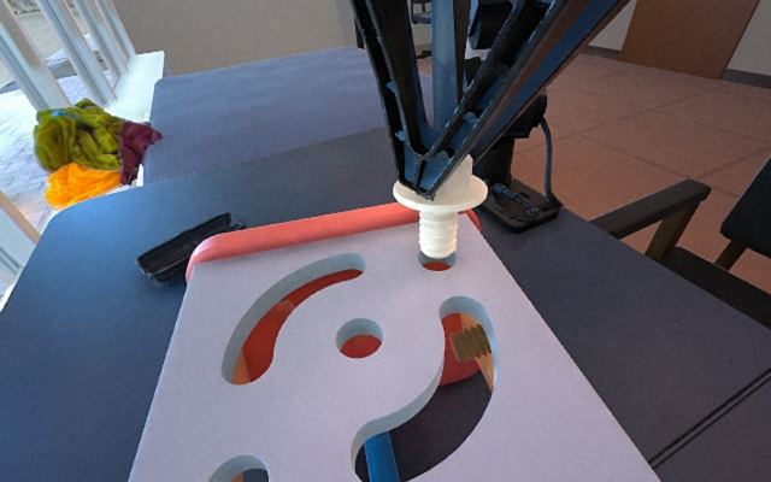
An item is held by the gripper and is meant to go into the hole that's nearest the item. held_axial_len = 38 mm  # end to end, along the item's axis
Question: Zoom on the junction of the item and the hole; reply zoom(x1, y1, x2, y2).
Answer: zoom(390, 160, 520, 290)
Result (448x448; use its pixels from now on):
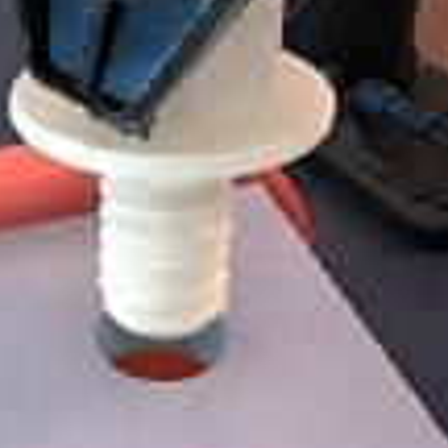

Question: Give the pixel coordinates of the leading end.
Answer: (161, 313)

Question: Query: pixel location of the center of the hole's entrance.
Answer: (160, 334)

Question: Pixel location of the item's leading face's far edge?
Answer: (162, 283)

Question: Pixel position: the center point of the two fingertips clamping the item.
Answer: (153, 51)

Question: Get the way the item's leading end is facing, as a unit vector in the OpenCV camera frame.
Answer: [0.05, 0.85, 0.52]

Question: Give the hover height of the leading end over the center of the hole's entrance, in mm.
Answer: 4.0

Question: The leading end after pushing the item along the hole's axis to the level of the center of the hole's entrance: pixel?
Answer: (161, 339)

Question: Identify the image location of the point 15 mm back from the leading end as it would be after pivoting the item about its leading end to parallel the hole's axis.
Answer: (164, 207)

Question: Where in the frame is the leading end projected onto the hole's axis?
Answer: (161, 309)

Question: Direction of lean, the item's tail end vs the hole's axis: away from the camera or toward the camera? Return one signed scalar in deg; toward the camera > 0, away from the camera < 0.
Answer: -8
